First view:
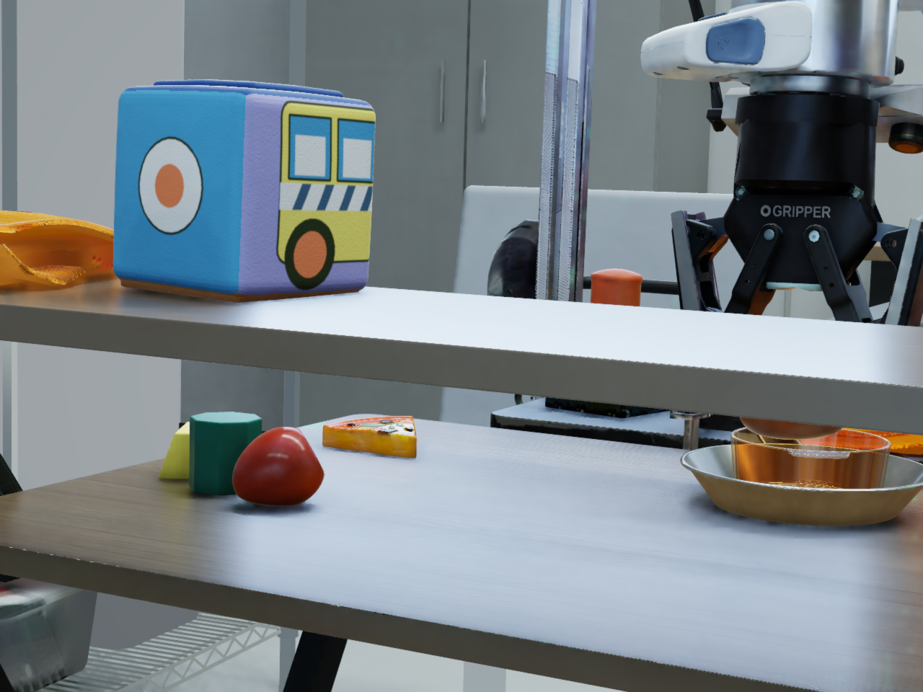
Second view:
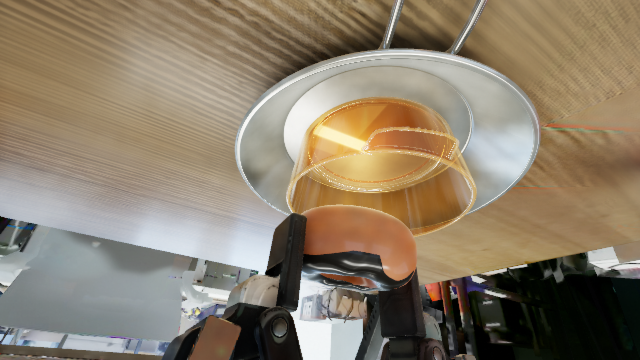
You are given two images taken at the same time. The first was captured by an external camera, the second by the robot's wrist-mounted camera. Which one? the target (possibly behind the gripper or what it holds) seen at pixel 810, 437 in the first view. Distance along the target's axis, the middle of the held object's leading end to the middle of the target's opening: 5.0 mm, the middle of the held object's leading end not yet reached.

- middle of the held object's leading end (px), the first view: [792, 430]
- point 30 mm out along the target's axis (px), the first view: [813, 383]
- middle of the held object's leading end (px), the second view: [350, 221]
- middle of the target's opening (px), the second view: [375, 207]
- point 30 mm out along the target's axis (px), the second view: [378, 272]
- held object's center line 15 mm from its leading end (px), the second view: [348, 252]
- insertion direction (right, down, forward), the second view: [0.07, -0.83, 0.55]
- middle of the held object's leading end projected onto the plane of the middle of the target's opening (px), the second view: [350, 211]
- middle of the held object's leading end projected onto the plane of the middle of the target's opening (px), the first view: [791, 439]
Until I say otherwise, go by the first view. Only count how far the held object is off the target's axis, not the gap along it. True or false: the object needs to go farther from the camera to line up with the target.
True
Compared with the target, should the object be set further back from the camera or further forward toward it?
Further back
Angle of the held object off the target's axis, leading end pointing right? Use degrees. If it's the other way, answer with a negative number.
+1.5
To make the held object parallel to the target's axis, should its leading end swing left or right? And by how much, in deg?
1.5° left
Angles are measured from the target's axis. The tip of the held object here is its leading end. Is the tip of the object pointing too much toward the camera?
No
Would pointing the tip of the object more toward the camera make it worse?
No
